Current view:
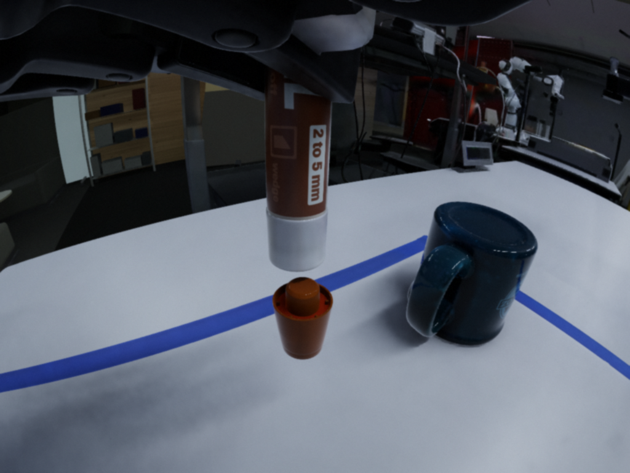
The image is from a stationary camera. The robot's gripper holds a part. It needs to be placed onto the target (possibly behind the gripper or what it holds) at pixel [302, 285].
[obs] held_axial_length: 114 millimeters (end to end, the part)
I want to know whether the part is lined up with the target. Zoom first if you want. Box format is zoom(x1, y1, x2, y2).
zoom(170, 110, 380, 320)
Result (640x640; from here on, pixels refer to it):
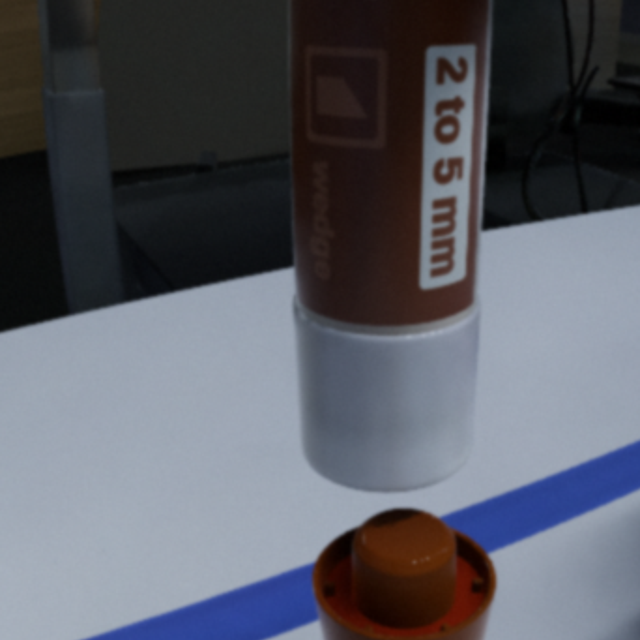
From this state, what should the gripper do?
Move the part 1.8 mm to the right and 9.4 mm toward the viewer. Then push it straight on.
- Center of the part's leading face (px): [386, 443]
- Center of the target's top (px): [404, 533]
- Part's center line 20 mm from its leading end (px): [387, 262]
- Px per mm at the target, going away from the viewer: 6.4
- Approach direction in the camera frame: [-0.03, 0.88, 0.48]
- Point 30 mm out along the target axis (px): [408, 239]
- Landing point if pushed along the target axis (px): [386, 477]
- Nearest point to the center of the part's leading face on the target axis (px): [404, 497]
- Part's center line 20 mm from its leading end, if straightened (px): [386, 262]
